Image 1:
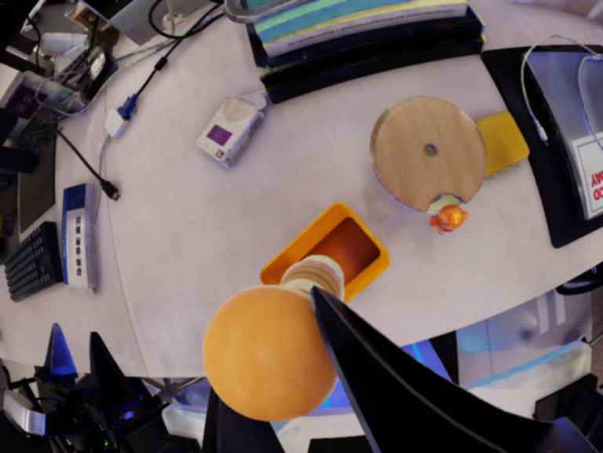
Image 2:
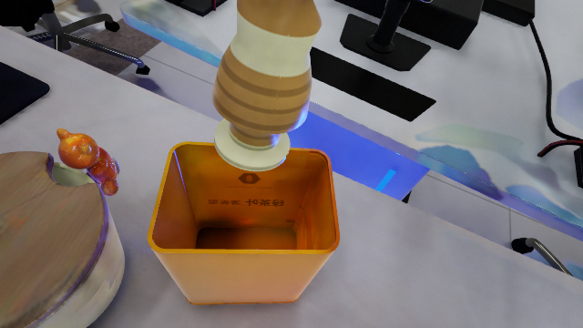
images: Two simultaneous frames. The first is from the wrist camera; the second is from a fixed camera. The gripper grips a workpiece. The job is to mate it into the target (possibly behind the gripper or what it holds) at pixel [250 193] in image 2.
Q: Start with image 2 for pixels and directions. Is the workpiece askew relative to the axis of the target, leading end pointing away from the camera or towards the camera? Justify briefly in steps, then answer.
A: If it were straight, the workpiece would be seen about 39° from end-on
It's seen about 45° from end-on
Its tail end leans 45 - 39 = 6° away from the camera, so its leading end points towards the camera
Final answer: towards
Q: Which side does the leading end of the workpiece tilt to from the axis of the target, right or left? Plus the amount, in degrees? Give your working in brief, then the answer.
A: Leading end at [252, 142]
50 mm back along its center line: [278, 18]
If it were straight, that would be at [259, 25]
The difference has a component of 19.8 px right
At about 3.67 px/mm, that's 19.8 / 3.67 = 5.4 mm
Its tail end leans asin(5.4 / 50) = 6° that way, so its leading end points left
Final answer: left, 6°
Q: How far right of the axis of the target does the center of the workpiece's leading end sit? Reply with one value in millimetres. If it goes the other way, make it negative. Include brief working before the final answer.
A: Leading end at [252, 142], target at [250, 193]
Gap along the axis ≈ 34.6 mm
Pushed straight in, it lands at [249, 186]
Its miss has a component of 1.5 px left
Scale that way ≈ 2.05 px/mm
Offset = 1.5 / 2.05 = 0.7 mm
Final answer: -0.7
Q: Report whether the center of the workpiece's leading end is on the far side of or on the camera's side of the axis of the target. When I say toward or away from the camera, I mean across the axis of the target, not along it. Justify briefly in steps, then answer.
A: Leading end at [252, 142], target at [250, 193]
Gap along the axis ≈ 34.6 mm
Pushed straight in, it lands at [249, 186]
Its miss has a component of 7.1 px away from the camera
Scale that way ≈ 1.77 px/mm
Offset = 7.1 / 1.77 = 4.0 mm
Final answer: far side
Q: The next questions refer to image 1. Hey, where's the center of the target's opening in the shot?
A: [322, 269]
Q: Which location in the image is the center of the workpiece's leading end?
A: [318, 279]
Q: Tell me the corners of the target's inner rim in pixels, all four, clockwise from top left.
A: [257, 275], [339, 200], [392, 260], [306, 332]
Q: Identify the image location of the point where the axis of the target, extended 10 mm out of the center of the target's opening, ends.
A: [320, 270]
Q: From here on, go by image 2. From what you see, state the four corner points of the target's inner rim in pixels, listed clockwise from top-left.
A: [173, 143], [326, 151], [339, 250], [148, 249]
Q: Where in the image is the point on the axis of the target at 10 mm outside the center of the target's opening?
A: [251, 182]
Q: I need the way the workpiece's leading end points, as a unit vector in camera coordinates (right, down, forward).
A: [-0.24, 0.65, 0.72]
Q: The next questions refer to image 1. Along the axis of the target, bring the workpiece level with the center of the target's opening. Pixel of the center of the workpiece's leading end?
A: [327, 272]
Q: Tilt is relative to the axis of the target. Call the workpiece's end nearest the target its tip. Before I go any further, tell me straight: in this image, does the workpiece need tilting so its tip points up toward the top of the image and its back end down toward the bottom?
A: No
